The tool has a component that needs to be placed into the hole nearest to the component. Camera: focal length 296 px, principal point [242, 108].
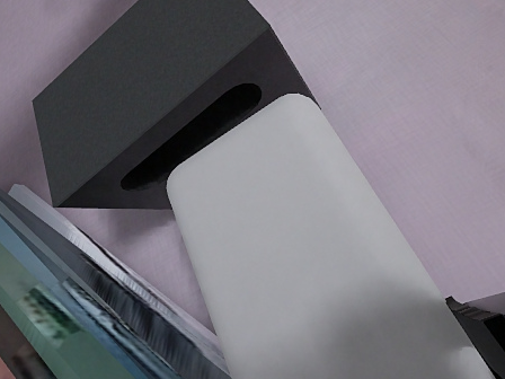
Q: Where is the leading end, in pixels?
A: [229, 133]
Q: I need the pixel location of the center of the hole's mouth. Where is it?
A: [192, 141]
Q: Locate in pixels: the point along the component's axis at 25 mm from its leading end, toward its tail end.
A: [257, 190]
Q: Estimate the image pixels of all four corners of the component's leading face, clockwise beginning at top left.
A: [168, 168], [286, 88], [294, 96], [183, 169]
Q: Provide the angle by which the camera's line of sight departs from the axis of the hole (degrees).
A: 61
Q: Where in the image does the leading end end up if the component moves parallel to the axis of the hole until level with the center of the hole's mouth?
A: [220, 118]
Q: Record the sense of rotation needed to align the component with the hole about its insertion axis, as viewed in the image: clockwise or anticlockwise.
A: clockwise
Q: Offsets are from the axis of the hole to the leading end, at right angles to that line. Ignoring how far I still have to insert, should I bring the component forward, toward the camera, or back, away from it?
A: I should bring it back.
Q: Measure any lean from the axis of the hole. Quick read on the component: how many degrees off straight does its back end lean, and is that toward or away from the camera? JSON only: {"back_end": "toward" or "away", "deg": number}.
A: {"back_end": "away", "deg": 6}
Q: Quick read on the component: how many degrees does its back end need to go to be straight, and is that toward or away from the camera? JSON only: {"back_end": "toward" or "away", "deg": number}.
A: {"back_end": "toward", "deg": 6}
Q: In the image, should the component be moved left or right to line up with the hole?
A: Left
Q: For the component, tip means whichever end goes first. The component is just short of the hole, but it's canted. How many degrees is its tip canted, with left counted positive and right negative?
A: -5°
